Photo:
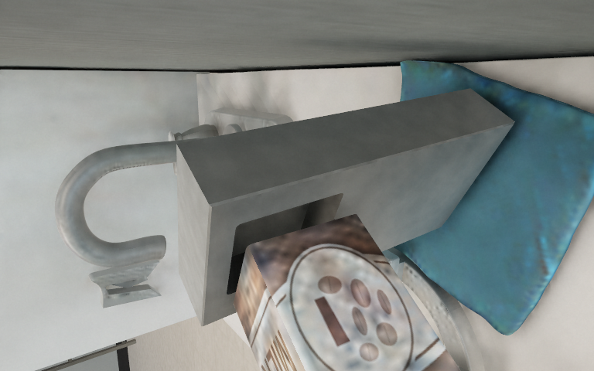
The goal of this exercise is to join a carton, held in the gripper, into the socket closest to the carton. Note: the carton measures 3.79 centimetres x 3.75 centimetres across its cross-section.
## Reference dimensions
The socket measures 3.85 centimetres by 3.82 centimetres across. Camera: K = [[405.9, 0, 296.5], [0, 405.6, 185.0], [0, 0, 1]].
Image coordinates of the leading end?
[292, 261]
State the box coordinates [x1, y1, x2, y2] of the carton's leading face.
[232, 212, 358, 305]
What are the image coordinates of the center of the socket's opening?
[283, 245]
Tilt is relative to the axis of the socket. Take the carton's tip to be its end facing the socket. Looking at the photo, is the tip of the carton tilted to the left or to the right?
To the right.
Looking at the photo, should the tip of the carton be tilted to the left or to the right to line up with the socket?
To the left.
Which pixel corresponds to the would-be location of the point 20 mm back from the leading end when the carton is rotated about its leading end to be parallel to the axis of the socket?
[325, 313]
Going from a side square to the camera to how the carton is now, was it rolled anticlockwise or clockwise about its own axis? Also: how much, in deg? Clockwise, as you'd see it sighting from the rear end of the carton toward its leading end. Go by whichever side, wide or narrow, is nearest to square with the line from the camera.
Clockwise, 25°
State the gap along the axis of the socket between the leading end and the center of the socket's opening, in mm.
6.5 mm
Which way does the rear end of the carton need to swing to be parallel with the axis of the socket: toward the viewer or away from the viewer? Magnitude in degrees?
Toward, 2°
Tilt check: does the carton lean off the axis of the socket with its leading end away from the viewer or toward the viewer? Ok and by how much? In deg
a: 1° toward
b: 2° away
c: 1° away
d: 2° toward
d
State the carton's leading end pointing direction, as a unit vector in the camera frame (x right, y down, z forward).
[-0.43, -0.73, 0.52]
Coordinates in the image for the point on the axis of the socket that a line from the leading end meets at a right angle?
[293, 260]
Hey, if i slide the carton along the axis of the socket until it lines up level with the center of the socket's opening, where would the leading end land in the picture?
[283, 246]
